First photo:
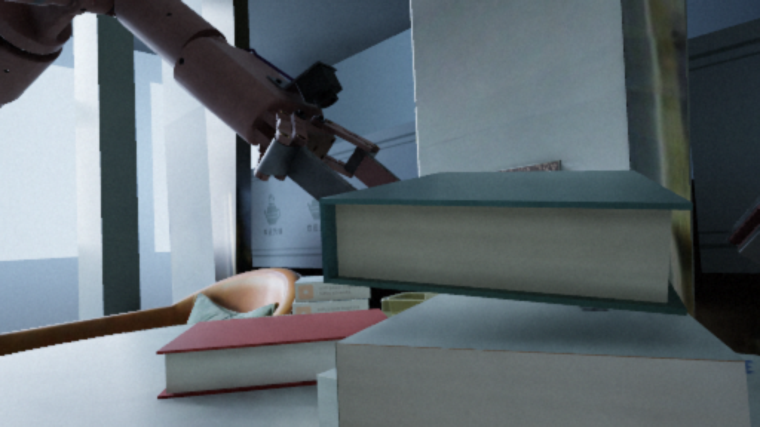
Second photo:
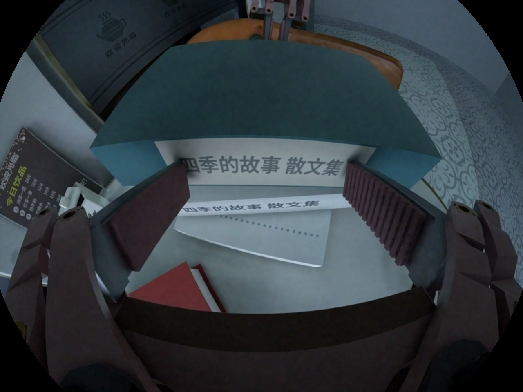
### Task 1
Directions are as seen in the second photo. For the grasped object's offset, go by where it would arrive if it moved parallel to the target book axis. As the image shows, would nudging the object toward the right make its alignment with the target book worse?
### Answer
No
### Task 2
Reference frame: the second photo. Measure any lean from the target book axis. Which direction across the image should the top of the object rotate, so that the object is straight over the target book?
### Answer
Left
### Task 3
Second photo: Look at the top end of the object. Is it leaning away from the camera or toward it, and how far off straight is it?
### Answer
Away from the camera, 5 degrees
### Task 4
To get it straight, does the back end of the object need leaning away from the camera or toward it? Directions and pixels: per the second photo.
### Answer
Toward the camera
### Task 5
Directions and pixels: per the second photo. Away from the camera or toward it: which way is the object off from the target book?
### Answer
toward
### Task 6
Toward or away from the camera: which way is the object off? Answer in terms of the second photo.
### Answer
Toward the camera
